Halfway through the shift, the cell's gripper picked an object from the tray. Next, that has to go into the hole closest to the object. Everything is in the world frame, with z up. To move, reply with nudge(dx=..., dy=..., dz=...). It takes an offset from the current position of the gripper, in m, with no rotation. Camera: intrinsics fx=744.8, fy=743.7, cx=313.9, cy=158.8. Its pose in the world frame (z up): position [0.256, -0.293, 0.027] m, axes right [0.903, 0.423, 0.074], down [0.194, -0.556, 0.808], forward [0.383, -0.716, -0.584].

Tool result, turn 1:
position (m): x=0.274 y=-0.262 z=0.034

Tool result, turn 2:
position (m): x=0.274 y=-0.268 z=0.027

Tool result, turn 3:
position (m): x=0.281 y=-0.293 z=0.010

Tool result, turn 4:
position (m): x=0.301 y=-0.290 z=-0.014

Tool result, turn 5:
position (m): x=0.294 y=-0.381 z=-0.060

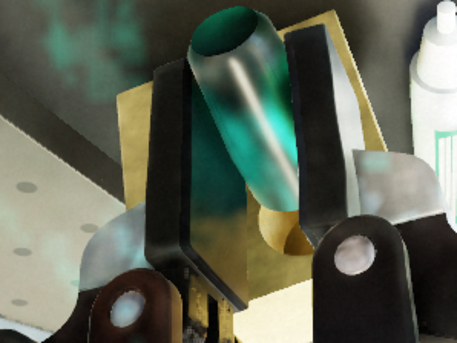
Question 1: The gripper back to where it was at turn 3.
nudge(dx=-0.013, dy=0.088, dz=0.070)
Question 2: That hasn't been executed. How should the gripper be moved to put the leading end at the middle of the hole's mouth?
nudge(dx=0.006, dy=-0.008, dz=0.002)
